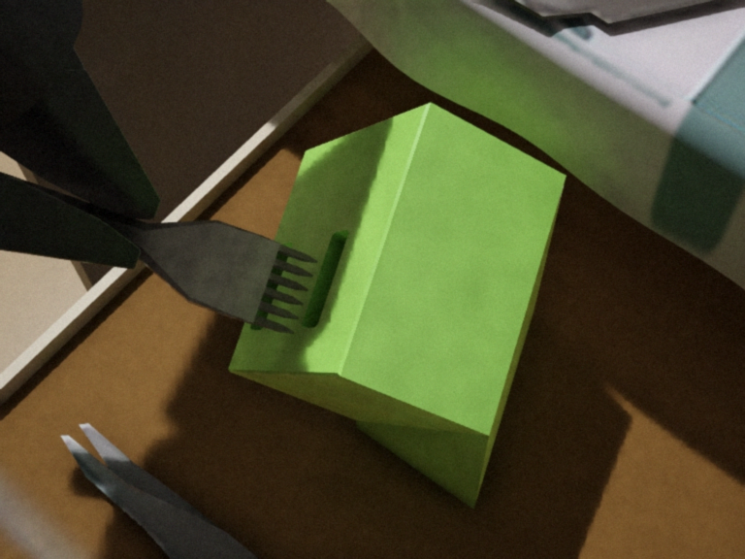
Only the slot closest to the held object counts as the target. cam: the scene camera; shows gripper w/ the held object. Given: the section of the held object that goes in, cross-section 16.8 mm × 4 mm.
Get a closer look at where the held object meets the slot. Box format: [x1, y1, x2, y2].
[60, 110, 430, 480]
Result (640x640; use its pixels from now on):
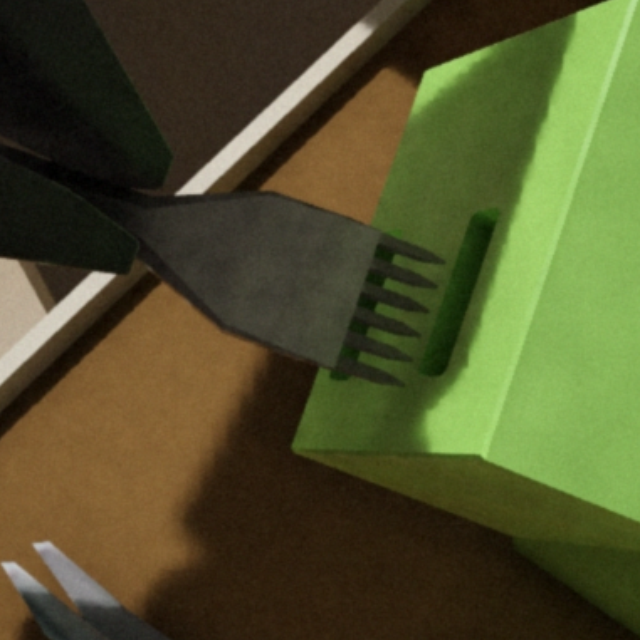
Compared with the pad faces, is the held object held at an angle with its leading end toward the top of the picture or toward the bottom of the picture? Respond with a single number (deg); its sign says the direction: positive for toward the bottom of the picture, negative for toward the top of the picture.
0
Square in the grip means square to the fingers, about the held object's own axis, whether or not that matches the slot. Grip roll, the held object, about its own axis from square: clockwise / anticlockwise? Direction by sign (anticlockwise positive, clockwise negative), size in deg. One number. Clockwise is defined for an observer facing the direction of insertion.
-5
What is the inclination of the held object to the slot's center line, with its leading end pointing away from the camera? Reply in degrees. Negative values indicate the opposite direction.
-18
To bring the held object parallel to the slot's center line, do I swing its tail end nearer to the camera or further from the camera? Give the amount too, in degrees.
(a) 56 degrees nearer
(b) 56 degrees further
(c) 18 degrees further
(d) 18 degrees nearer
d
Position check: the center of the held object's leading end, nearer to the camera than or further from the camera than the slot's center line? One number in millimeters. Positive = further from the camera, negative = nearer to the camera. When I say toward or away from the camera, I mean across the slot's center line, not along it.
-1.6
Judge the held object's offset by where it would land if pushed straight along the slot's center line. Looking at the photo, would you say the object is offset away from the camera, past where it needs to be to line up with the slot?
No
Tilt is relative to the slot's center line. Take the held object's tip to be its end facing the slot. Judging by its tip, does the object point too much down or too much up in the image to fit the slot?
up
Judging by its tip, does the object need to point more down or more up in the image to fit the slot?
down
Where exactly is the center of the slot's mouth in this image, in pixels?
x=458, y=292
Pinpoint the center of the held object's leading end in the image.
x=425, y=323
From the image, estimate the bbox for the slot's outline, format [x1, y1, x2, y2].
[416, 206, 502, 377]
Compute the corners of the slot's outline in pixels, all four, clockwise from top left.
x=472, y=212, x=502, y=206, x=444, y=375, x=416, y=377
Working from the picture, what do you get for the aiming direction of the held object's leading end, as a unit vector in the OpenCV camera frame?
[0.94, 0.33, 0.12]
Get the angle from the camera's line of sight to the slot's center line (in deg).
68
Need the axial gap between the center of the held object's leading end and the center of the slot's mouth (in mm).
2.9
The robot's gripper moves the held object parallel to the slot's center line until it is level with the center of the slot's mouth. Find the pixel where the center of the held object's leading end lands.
x=446, y=333
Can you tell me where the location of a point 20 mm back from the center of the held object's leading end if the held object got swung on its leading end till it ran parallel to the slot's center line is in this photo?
x=266, y=256
